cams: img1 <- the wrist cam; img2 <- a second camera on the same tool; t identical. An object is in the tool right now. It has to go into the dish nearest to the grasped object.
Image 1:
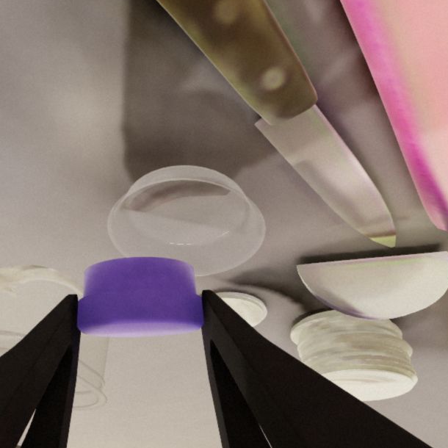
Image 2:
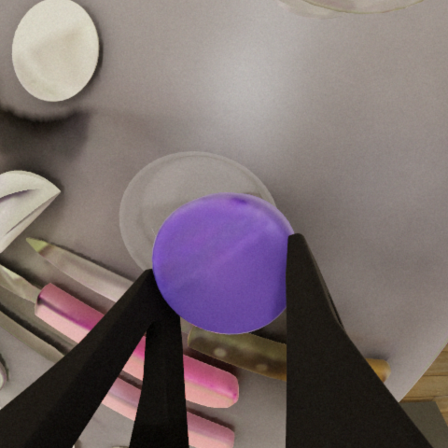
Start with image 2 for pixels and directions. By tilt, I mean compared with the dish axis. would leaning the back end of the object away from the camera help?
yes

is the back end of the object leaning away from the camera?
no

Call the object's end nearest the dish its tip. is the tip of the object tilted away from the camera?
yes

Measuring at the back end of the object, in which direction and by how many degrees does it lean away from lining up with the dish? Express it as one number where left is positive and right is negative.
+15°

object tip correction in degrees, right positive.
-15

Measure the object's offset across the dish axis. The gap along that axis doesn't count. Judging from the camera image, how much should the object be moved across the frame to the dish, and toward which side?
14.2 mm toward the left

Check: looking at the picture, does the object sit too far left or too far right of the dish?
Too far right

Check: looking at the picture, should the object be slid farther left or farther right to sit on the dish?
Farther left

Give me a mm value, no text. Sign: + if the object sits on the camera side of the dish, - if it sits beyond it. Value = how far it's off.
5.8
